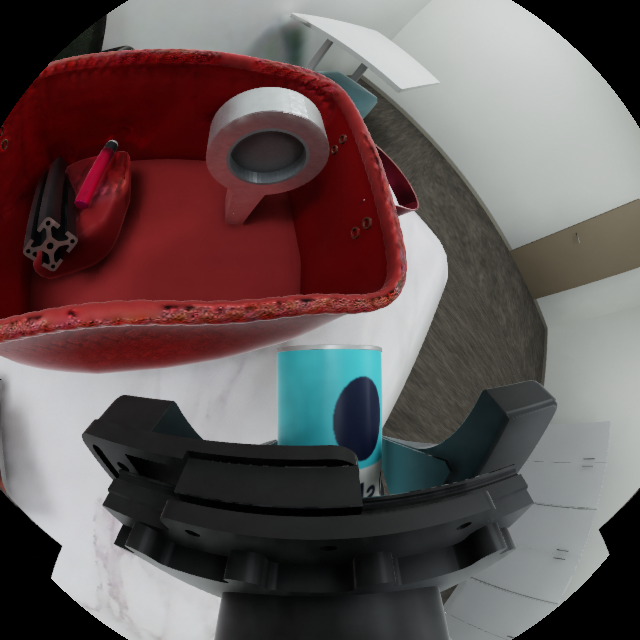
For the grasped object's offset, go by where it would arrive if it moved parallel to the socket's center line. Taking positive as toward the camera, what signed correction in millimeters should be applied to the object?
-10 mm
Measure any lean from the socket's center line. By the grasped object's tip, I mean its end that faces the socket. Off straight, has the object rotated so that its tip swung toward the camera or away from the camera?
Away from the camera
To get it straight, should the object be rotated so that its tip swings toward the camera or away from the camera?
Toward the camera
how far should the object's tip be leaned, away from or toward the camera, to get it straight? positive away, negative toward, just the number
-3°
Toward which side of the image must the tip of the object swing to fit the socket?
Left
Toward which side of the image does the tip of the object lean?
Right
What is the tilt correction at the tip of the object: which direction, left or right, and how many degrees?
Left, 8°
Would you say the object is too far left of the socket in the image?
No
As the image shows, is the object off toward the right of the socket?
Yes
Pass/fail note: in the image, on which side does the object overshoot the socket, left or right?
Right
